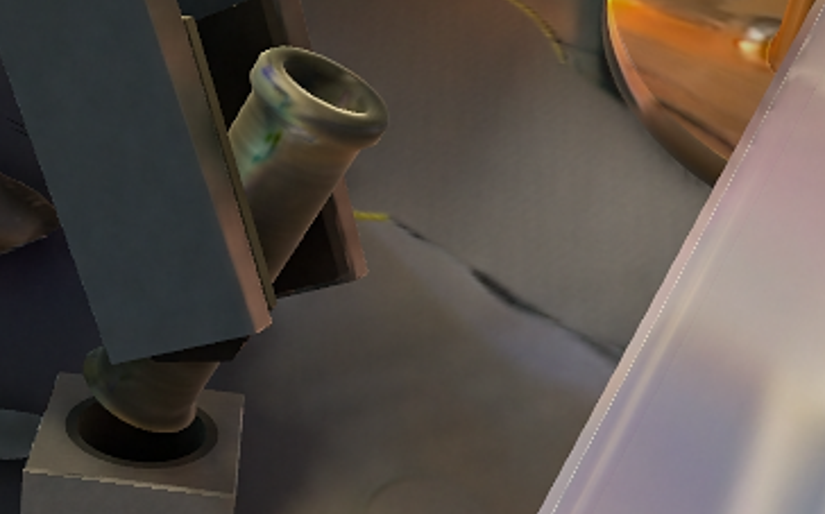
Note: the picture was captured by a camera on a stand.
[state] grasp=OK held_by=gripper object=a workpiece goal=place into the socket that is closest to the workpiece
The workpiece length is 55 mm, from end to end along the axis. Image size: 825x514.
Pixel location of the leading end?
(140, 387)
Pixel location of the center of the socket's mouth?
(141, 427)
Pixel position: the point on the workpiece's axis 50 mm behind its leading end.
(300, 105)
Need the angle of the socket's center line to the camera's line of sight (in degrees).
62 degrees
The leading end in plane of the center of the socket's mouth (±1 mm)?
no
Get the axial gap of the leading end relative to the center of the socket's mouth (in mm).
8.3 mm
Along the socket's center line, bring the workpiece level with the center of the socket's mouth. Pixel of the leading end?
(135, 435)
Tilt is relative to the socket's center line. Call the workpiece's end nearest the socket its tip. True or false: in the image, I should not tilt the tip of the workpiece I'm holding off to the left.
True
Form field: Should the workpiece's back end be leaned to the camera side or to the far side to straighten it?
The back end should be leaned 8° to the far side.
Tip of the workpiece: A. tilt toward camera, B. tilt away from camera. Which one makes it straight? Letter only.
A
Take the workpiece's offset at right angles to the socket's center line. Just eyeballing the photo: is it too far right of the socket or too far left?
It's too far left.
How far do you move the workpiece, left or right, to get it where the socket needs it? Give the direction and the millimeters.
0.9 mm right
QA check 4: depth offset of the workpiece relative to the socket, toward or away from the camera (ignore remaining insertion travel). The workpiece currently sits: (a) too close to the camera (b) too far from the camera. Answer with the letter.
a
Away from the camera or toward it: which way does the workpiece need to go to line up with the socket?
away
